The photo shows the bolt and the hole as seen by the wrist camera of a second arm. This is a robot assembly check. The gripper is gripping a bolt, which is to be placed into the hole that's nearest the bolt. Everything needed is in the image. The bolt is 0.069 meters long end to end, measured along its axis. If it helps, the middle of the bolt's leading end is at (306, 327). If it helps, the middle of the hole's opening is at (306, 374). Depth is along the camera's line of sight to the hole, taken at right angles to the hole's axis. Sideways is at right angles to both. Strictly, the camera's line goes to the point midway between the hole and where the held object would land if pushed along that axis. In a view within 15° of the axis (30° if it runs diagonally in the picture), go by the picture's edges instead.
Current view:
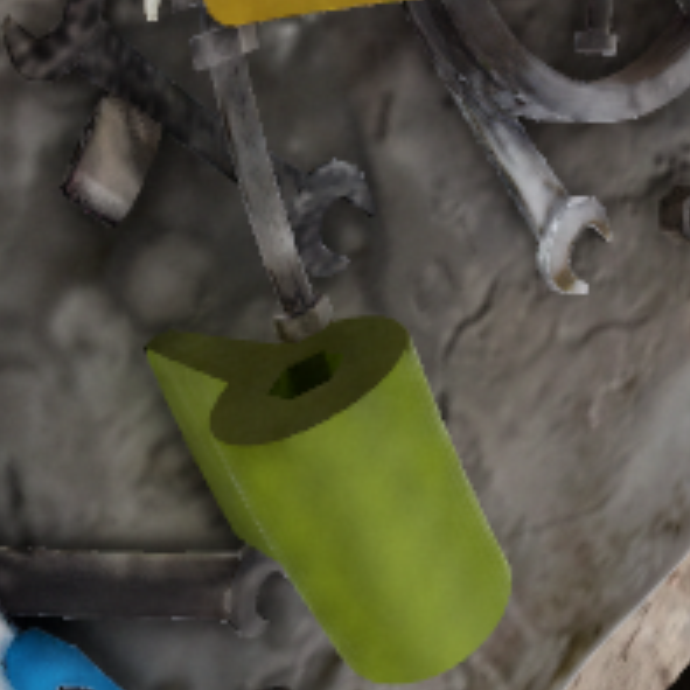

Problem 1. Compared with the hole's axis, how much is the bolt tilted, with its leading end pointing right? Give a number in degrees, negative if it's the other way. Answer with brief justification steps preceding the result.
Leading end at (306, 327)
30 mm back along its center line: (248, 151)
If it were straight, that would be at (252, 150)
The difference has a component of 3.9 px left
At about 5.85 px/mm, that's 3.9 / 5.85 = 0.7 mm
Its tail end leans asin(0.7 / 30) = 1° that way, so its leading end points right
=> 1

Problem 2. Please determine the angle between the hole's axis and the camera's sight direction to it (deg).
69

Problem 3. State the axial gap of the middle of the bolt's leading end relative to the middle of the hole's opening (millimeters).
6.1

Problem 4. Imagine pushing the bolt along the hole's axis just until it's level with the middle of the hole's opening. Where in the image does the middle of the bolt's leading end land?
(319, 360)
